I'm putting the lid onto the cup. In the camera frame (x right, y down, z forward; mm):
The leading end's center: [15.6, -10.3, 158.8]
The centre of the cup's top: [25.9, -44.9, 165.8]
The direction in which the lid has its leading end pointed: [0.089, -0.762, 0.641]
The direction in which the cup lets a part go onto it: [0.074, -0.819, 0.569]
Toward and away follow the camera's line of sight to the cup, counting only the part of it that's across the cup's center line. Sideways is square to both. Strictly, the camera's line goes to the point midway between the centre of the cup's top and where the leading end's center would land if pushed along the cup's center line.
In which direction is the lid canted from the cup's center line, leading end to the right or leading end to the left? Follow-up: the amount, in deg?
0 degrees
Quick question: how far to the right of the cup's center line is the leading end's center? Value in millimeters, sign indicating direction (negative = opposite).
-9.3
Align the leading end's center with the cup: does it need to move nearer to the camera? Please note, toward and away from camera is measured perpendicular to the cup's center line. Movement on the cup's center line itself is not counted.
Yes
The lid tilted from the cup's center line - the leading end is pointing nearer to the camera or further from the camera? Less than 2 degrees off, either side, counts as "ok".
Further
